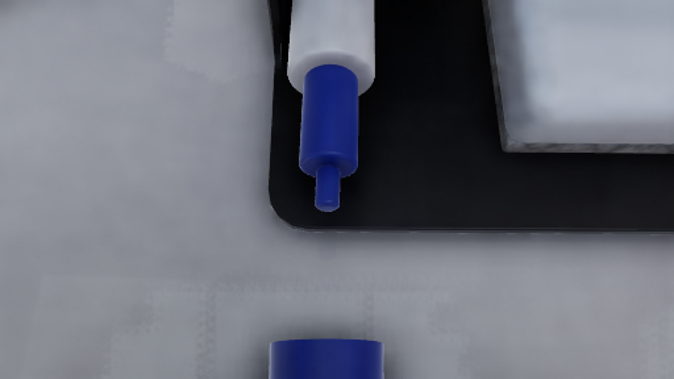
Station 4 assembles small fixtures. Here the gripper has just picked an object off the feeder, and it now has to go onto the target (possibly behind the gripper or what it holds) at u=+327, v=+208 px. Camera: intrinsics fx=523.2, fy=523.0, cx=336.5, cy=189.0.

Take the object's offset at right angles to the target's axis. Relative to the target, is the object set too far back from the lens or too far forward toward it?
Too far back from the lens, 3.3 mm.
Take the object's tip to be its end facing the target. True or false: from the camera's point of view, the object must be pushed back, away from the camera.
False
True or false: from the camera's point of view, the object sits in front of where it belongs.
False
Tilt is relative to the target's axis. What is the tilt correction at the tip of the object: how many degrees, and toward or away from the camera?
2° away from the camera
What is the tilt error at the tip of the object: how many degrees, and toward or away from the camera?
2° toward the camera
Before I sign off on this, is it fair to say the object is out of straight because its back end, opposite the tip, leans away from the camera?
Yes
